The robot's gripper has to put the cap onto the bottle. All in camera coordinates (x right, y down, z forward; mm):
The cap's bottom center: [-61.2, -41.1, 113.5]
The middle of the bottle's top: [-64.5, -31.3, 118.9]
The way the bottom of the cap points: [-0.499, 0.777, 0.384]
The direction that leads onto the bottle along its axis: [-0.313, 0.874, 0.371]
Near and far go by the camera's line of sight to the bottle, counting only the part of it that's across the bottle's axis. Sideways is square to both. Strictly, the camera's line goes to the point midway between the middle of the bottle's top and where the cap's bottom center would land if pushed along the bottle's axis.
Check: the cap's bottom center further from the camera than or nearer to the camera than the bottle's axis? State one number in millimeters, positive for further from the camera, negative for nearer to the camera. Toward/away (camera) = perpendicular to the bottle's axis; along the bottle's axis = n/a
-1

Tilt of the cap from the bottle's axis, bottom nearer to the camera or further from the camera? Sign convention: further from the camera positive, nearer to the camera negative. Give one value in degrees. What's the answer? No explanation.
8

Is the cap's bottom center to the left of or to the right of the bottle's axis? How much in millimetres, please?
1 mm left

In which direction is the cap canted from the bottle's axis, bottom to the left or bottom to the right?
left
